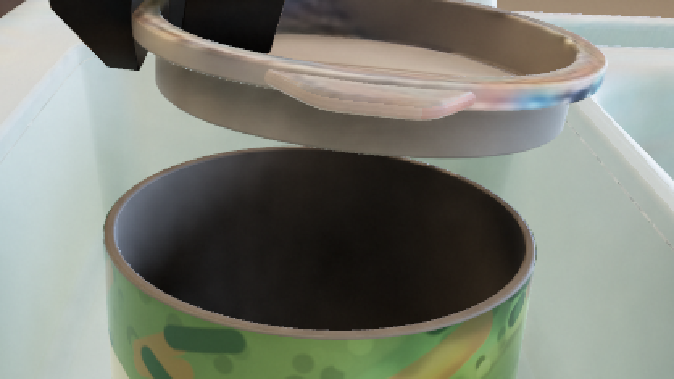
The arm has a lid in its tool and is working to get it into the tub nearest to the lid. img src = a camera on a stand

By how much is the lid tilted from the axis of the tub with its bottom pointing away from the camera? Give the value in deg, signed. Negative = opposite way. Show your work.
Bottom at [360, 91]
10 mm back along its center line: [369, 21]
If it were straight, that would be at [365, 21]
The difference has a component of 0.5 px farther from the camera
At about 1.65 px/mm, that's 0.5 / 1.65 = 0.3 mm
Its back end leans asin(0.3 / 10) = 2° that way, so its bottom points closer to the camera
So: -2
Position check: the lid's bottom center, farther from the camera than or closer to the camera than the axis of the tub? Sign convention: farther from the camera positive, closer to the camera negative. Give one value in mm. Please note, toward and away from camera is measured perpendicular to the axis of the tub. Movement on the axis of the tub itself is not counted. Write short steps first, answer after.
Bottom at [360, 91], tub at [321, 220]
Gap along the axis ≈ 19.0 mm
Pushed straight in, it lands at [352, 212]
Its miss has a component of 9.6 px farther from the camera
Scale that way ≈ 2.88 px/mm
Offset = 9.6 / 2.88 = 3.3 mm
So: +3.3
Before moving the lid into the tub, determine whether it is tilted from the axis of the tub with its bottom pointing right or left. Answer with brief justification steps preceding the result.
Bottom at [360, 91]
10 mm back along its center line: [369, 21]
If it were straight, that would be at [365, 21]
The difference has a component of 4.1 px right
At about 7.3 px/mm, that's 4.1 / 7.3 = 0.6 mm
Its back end leans asin(0.6 / 10) = 3° that way, so its bottom points left
So: Left
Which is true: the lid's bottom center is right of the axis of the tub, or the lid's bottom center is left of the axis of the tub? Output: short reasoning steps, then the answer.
Bottom at [360, 91], tub at [321, 220]
Gap along the axis ≈ 19.0 mm
Pushed straight in, it lands at [352, 212]
Its miss has a component of 30.6 px right
Scale that way ≈ 6.73 px/mm
Offset = 30.6 / 6.73 = 4.5 mm
So: Right
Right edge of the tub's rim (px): [523, 232]
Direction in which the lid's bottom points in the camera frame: [-0.11, 0.92, 0.38]
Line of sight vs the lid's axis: 75 degrees
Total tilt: 4 degrees
